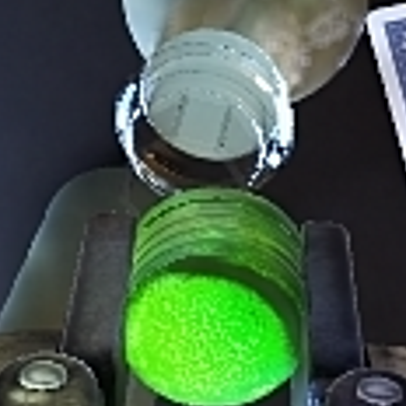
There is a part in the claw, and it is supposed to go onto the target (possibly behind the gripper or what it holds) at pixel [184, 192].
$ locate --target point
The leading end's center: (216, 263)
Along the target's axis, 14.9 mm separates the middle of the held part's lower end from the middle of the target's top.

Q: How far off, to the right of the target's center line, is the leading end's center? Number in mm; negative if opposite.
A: +7.4

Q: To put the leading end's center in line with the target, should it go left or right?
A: Left

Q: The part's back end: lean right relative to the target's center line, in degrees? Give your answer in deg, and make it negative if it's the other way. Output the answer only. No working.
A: +6
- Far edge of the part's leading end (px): (196, 335)
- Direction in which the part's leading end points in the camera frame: [-0.05, -0.49, 0.87]
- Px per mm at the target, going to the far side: 5.5
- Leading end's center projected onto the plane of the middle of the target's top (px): (230, 206)
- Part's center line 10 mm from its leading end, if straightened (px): (206, 305)
